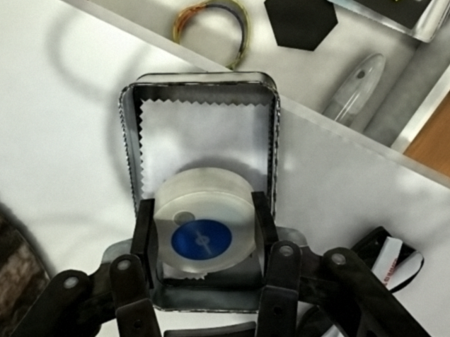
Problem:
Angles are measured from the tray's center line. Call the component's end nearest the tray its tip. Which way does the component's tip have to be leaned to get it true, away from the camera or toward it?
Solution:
Away

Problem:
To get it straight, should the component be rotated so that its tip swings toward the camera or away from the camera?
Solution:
Away from the camera

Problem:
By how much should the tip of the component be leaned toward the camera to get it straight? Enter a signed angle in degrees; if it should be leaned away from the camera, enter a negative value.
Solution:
-8°

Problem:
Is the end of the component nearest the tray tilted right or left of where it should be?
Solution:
left

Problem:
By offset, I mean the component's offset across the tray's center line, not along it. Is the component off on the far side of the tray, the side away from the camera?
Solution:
No

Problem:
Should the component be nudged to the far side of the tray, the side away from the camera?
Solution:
Yes
